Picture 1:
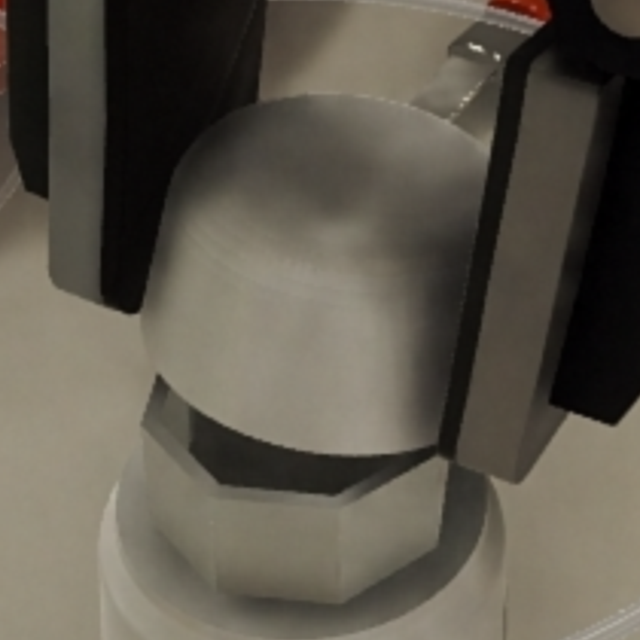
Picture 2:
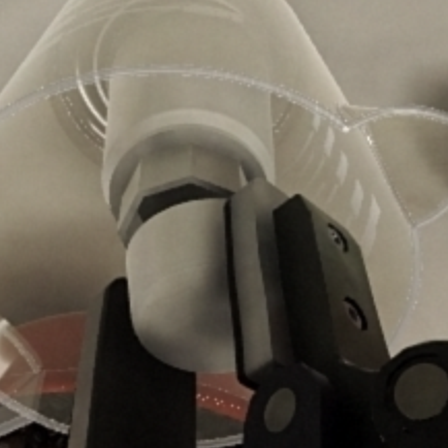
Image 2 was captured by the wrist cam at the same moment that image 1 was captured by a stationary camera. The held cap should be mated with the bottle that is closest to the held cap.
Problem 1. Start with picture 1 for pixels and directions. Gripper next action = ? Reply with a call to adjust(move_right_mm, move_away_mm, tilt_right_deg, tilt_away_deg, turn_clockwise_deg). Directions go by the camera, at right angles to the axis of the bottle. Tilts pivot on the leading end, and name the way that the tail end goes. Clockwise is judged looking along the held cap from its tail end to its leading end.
adjust(-2.9, -5.4, -7, -3, 0)
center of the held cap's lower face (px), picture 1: (333, 326)
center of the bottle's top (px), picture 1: (300, 395)
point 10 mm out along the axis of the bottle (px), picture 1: (297, 303)
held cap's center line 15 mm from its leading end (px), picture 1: (355, 178)
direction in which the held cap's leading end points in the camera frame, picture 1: [-0.16, 0.80, 0.57]
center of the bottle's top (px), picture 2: (188, 234)
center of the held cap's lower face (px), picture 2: (212, 261)
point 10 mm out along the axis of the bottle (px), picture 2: (188, 270)
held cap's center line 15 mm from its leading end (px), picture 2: (216, 329)
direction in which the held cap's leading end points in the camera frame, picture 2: [-0.04, -0.61, 0.79]
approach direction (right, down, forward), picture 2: [-0.02, -0.50, 0.86]
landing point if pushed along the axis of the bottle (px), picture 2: (212, 251)
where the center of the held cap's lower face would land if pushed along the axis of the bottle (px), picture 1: (334, 350)
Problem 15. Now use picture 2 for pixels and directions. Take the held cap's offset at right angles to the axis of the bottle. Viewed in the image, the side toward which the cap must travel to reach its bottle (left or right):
Left
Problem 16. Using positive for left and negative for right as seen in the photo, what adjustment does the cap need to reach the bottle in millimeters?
+4 mm
